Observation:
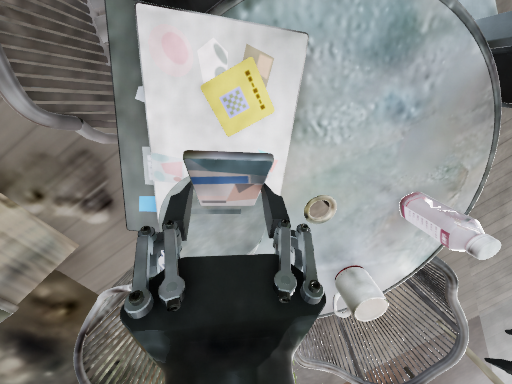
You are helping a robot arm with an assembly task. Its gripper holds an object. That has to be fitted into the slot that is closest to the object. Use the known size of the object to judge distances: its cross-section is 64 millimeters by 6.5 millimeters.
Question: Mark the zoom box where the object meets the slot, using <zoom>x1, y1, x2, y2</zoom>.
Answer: <zoom>160, 100, 300, 240</zoom>
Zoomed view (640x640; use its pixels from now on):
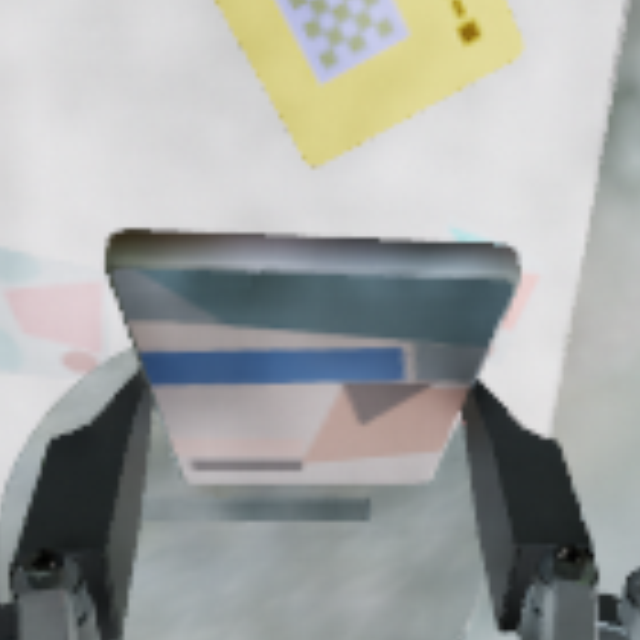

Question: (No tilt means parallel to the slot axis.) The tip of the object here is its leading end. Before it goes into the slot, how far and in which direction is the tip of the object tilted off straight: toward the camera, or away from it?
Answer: 10.1° away from the camera

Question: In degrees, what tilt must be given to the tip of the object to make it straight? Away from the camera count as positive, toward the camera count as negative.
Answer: -10.1°

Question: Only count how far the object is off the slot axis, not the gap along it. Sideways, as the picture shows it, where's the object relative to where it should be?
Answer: Too far right

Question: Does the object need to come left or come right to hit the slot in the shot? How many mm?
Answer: Left, 15.0 mm

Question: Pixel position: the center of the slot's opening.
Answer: [254, 508]

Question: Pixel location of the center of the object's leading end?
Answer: [309, 472]

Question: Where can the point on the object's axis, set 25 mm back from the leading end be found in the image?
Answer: [310, 439]

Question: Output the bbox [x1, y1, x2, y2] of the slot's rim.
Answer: [131, 496, 371, 522]

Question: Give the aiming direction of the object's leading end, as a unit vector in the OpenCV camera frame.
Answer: [-0.15, 0.36, 0.92]

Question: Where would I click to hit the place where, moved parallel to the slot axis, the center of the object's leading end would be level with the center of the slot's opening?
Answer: [308, 511]

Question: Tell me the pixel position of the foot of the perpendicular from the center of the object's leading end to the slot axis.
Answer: [250, 469]
